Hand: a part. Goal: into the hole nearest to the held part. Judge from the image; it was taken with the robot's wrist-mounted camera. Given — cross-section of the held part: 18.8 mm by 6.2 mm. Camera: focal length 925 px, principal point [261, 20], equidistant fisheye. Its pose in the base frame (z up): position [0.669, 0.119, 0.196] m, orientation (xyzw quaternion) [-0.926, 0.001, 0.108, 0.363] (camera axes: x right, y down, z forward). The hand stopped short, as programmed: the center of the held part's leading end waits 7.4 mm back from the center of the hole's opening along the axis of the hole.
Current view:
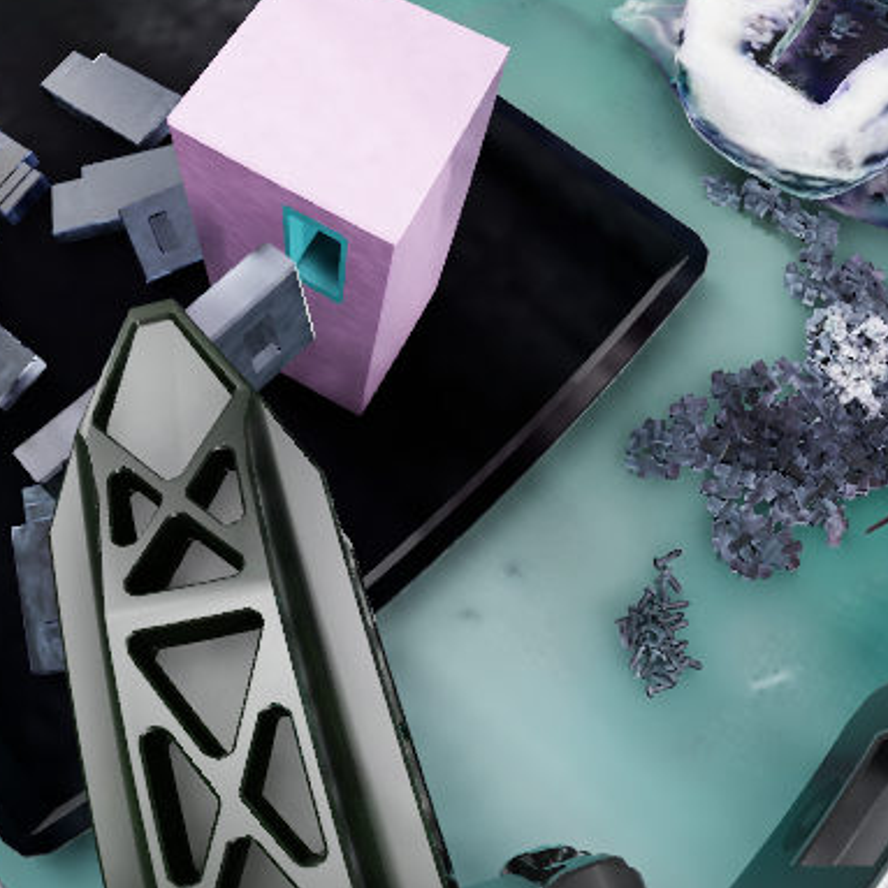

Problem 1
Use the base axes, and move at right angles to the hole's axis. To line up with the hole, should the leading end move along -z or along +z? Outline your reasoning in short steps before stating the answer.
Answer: Move right ≈ 0.1 mm, along [0.81, -0.44, -0.38]
Move to the far side ≈ 4.6 mm, along [-0.34, 0.18, -0.92]
z: 0.1 × -0.38 + 4.6 × -0.92 = -4.3 mm
=> -z

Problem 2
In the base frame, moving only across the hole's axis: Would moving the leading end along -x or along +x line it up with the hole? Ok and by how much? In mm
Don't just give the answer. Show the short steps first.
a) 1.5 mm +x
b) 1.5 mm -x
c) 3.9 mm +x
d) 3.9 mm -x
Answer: Move right ≈ 0.1 mm, along [0.81, -0.44, -0.38]
Move to the far side ≈ 4.6 mm, along [-0.34, 0.18, -0.92]
x: 0.1 × 0.81 + 4.6 × -0.34 = -1.5 mm
=> b

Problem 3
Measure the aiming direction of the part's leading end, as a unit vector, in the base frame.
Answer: [0.65, 0.75, -0.10]

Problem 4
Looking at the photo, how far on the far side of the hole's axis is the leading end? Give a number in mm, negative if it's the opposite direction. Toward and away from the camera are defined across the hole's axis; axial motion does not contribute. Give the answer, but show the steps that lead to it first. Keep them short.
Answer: Leading end at [291, 291], hole at [314, 258]
Gap along the axis ≈ 7.4 mm
Pushed straight in, it lands at [320, 248]
Its miss has a component of 11.2 px to the near side
Scale that way ≈ 2.42 px/mm
Offset = 11.2 / 2.42 = 4.6 mm
=> -4.6

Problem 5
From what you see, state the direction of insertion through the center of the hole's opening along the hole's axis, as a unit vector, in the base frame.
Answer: [0.48, 0.88, 0.00]

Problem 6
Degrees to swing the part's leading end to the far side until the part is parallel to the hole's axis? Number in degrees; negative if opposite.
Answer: -1

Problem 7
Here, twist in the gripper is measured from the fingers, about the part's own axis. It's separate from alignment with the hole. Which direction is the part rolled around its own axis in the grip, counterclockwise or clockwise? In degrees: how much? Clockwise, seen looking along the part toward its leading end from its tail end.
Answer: counterclockwise, 3 degrees

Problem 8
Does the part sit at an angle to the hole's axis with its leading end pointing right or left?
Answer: right

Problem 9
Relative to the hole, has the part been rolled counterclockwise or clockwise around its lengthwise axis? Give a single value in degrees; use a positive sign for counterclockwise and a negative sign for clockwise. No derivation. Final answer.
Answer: 14
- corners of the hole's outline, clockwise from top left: [288, 214], [341, 242], [337, 297], [291, 271]
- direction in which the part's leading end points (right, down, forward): [0.72, -0.54, 0.45]
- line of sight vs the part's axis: 73 degrees
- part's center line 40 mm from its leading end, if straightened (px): [120, 538]
